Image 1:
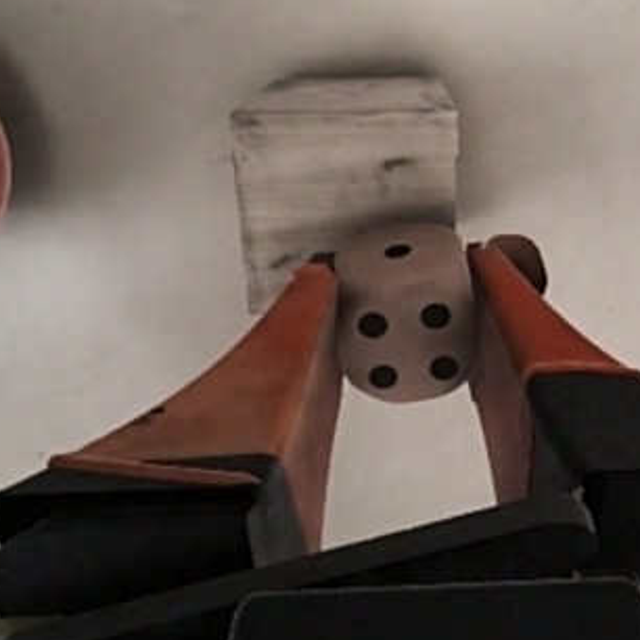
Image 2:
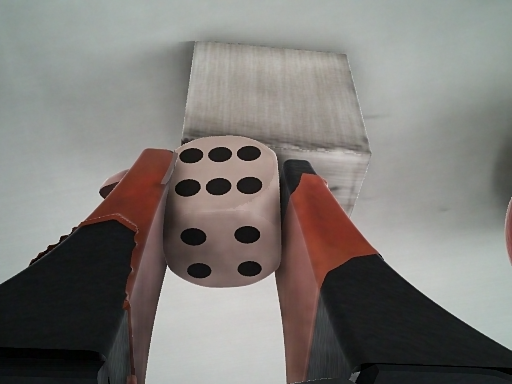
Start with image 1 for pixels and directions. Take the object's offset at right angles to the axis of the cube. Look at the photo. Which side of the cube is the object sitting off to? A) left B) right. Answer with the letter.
B

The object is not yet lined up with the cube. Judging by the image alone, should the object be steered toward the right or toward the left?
Toward the left

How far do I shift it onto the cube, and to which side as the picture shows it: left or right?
13.5 mm to the left

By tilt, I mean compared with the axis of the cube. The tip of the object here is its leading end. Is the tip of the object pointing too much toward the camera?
Yes

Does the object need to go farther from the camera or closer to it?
Closer to the camera, by 13.1 mm.

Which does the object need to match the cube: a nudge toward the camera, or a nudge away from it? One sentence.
It needs a nudge toward the camera.

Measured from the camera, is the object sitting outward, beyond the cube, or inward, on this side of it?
Outward

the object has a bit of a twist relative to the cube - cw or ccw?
ccw
